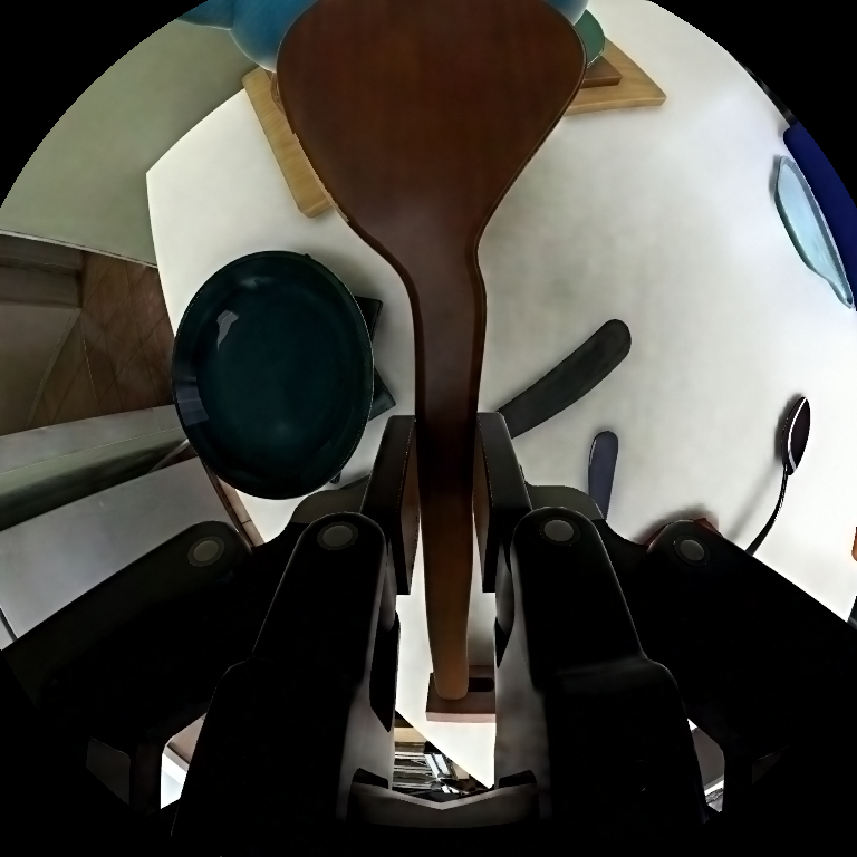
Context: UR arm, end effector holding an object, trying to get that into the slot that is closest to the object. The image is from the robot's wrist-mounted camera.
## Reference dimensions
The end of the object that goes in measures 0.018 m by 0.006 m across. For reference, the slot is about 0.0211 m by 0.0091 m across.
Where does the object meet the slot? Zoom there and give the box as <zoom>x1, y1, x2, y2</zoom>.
<zoom>370, 620, 500, 750</zoom>
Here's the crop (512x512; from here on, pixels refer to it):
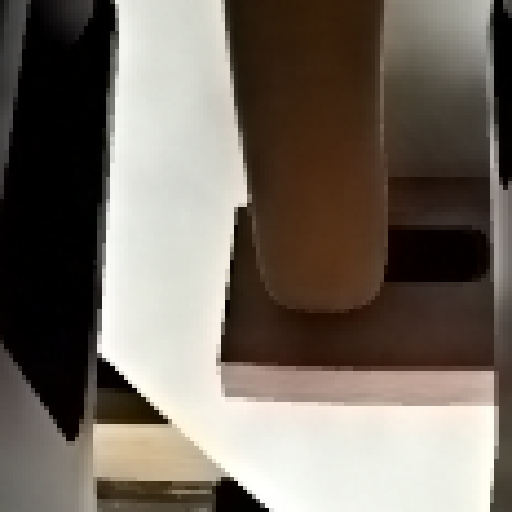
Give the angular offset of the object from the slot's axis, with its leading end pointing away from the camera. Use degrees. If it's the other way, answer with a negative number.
0.4
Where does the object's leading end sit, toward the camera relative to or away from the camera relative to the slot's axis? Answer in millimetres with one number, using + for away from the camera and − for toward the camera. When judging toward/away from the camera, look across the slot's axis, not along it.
-9.5
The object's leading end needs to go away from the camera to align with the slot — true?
yes
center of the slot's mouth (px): [411, 254]
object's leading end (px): [322, 298]
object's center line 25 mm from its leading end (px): [323, 248]
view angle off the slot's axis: 20.8 deg
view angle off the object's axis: 18.2 deg
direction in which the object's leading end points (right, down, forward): [0.05, 0.90, 0.43]
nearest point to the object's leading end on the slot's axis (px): [411, 253]
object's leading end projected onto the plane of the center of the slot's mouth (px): [322, 299]
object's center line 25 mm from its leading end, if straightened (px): [324, 247]
